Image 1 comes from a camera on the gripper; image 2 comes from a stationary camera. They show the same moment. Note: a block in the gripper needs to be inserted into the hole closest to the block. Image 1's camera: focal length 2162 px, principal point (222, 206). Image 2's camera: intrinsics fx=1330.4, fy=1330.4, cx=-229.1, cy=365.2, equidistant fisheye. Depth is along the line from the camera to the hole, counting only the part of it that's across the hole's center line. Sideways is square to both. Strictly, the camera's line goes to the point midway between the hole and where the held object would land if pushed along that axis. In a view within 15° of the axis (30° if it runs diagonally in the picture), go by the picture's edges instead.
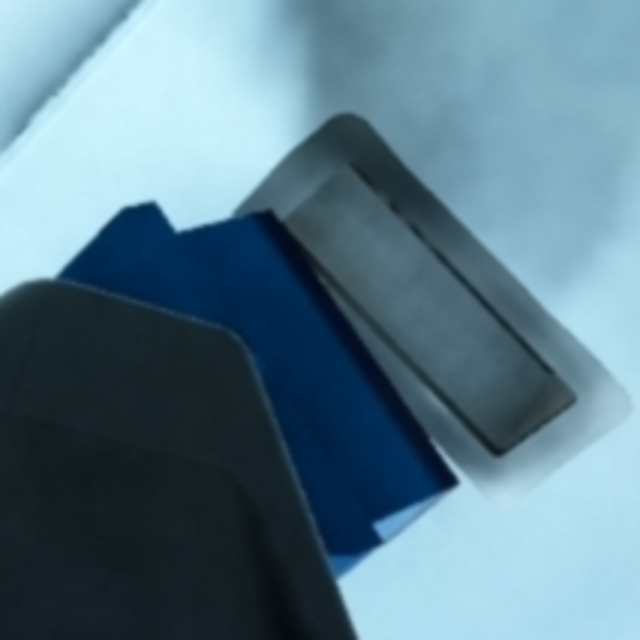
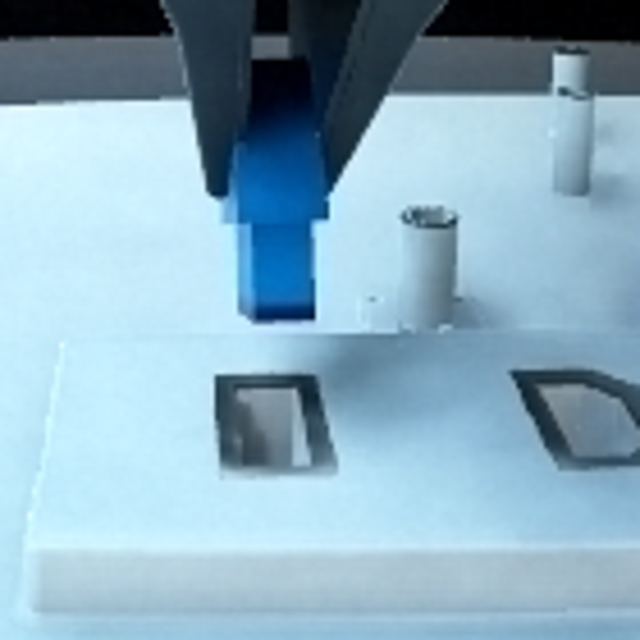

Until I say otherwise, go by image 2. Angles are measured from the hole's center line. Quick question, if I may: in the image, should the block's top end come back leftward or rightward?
It should come back 2° rightward.
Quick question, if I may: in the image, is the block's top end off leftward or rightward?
It is off 2° leftward.
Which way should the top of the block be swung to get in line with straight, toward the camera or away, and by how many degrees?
Toward the camera, 19°
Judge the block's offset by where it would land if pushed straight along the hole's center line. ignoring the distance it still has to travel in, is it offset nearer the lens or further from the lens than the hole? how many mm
further from the lens, 2.1 mm
